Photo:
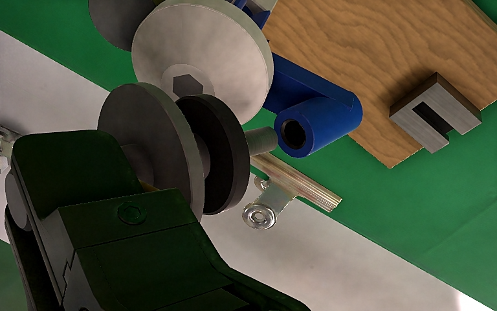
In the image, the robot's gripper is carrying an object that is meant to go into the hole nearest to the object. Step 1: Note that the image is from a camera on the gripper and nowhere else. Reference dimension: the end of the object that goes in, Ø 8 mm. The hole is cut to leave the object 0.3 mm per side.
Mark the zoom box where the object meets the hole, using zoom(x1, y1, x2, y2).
zoom(190, 90, 350, 250)
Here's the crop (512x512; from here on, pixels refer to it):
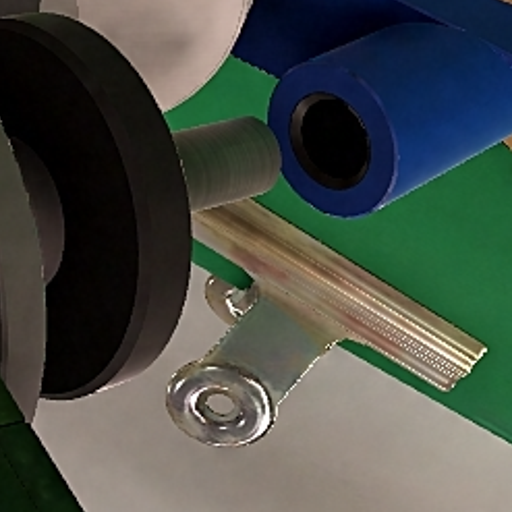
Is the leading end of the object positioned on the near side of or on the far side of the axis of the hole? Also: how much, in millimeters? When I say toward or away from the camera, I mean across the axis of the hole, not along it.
Far side, 2.6 mm
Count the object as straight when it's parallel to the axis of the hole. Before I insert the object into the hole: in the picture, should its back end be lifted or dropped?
Dropped
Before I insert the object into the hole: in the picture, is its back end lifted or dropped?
Lifted
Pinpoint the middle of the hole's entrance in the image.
[329, 140]
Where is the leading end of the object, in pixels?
[257, 153]
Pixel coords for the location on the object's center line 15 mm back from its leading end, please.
[147, 180]
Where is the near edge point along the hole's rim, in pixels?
[358, 125]
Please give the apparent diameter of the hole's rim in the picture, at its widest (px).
85 px
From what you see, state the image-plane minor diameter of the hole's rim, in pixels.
63 px
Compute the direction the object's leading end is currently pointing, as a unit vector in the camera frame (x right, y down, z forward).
[0.72, -0.19, 0.67]
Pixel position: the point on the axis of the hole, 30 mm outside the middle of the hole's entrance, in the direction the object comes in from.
[130, 247]
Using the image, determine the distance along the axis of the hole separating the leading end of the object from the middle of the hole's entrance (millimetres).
7.6 mm
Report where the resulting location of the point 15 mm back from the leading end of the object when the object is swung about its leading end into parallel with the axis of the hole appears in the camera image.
[157, 205]
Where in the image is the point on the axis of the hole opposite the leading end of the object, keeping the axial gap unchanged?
[283, 164]
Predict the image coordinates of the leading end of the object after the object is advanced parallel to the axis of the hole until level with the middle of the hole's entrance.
[303, 130]
